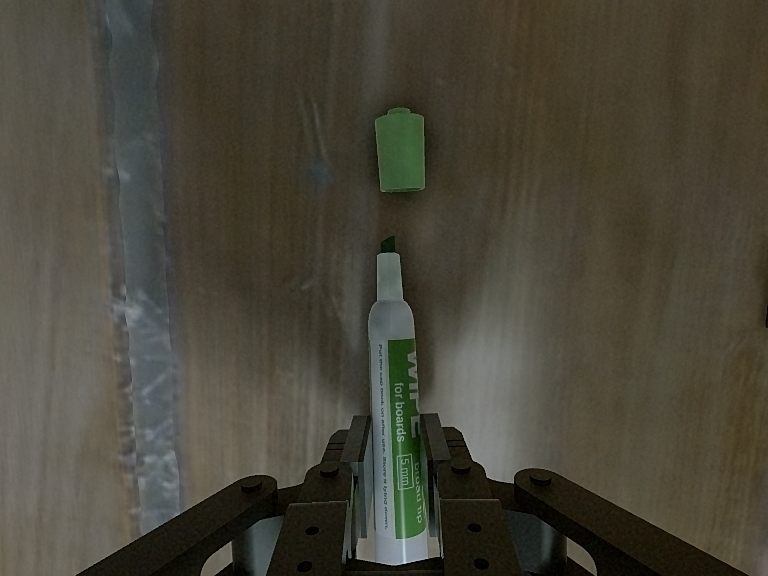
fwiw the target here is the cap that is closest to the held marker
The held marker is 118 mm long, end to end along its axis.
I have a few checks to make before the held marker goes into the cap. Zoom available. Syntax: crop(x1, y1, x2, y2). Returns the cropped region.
crop(280, 160, 460, 340)
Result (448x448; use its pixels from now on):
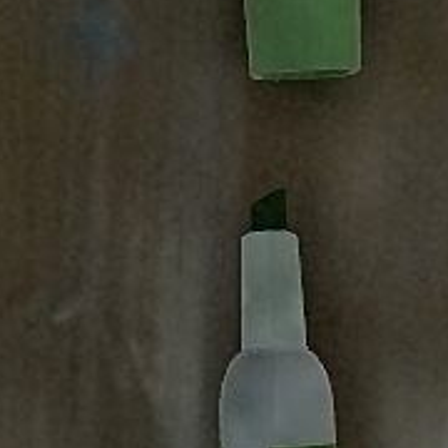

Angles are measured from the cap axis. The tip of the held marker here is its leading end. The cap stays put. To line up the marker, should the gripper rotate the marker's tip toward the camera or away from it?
Rotate the tip 11° toward the camera.

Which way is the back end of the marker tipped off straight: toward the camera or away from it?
The back end is tipped toward the camera.

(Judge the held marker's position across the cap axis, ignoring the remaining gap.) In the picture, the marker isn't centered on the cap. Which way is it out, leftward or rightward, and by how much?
Leftward, 5.4 mm

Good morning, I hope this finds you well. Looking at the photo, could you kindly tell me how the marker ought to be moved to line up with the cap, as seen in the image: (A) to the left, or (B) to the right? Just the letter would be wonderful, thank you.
B

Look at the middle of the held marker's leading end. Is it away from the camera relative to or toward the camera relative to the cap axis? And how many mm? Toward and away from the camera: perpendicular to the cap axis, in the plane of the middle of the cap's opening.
Can't tell exactly from this view: somewhere between 17.0 mm toward and 0.0 mm. I'd look again from closer, or from another side.

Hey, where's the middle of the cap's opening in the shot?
(305, 74)

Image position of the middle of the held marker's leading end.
(273, 188)

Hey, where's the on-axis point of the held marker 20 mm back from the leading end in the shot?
(279, 328)

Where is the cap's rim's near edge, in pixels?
(306, 70)

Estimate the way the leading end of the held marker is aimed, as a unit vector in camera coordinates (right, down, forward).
[-0.04, -1.00, 0.06]

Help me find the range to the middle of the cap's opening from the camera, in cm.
15.5 cm

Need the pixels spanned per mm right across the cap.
7.0

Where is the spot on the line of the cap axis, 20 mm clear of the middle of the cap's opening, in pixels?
(312, 215)

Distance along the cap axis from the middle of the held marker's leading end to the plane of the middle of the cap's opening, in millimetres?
15.8 mm

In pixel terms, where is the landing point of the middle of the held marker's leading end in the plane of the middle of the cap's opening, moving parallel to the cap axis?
(267, 75)
